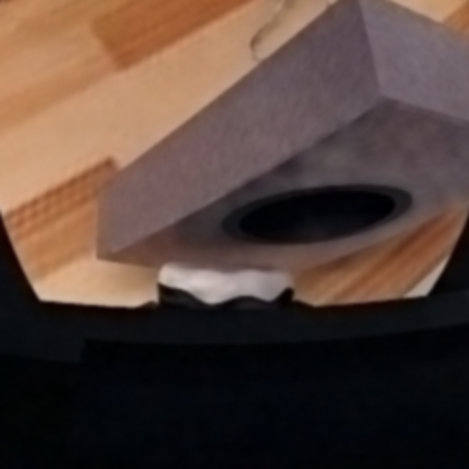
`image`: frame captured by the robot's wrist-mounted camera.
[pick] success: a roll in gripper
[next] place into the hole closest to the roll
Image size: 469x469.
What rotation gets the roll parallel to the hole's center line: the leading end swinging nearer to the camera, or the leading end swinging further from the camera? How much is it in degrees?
Further, 15°
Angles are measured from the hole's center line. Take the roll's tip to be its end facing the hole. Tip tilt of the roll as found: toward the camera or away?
As found, the tip is tilted 15° toward the camera.
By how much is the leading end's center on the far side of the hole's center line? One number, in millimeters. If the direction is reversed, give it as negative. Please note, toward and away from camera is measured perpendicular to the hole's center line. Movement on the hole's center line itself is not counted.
+11
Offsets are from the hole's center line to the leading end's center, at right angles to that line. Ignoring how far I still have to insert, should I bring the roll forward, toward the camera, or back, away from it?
I should bring it forward.
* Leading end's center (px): x=225, y=264
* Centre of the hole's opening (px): x=317, y=218
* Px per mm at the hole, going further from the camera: 1.2
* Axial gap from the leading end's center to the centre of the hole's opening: 7 mm
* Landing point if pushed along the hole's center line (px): x=224, y=240
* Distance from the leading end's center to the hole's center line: 26 mm
